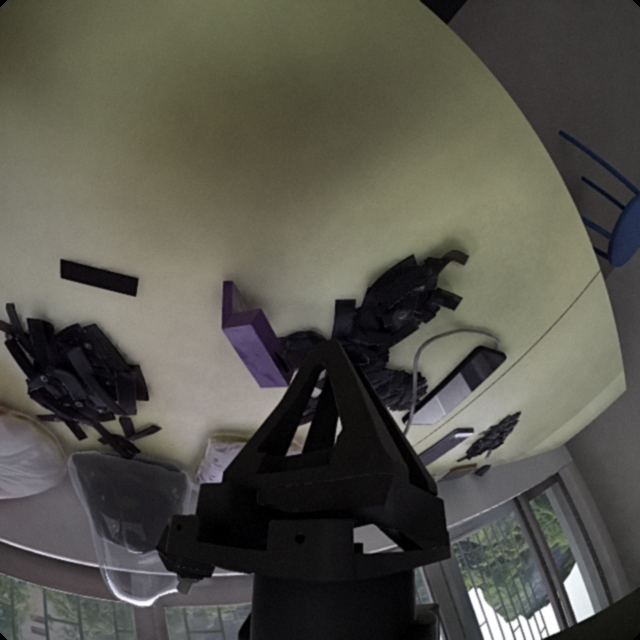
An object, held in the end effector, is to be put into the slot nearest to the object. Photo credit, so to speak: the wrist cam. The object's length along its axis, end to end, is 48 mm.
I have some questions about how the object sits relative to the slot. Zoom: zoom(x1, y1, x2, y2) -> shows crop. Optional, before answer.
zoom(240, 270, 400, 430)
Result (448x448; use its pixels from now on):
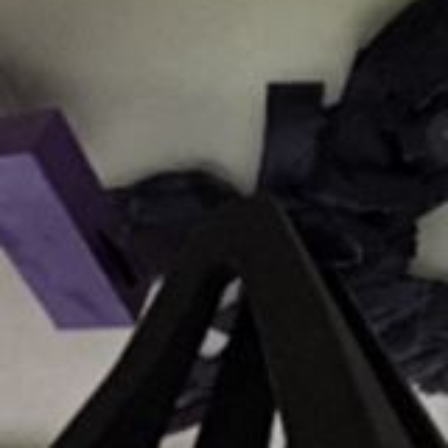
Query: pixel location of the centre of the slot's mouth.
(117, 256)
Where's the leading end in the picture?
(131, 255)
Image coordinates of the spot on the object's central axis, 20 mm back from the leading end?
(213, 248)
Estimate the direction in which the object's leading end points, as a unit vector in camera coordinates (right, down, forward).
[-0.83, 0.14, 0.55]
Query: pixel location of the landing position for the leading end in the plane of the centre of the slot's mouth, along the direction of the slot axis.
(119, 256)
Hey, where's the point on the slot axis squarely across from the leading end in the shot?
(130, 255)
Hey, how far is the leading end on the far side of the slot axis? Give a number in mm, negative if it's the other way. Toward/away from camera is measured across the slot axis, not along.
0.5
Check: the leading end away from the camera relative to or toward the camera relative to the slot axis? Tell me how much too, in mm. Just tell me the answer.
0.5 mm away
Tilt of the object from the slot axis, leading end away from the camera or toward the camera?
Away
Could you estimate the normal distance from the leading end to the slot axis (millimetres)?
0.5
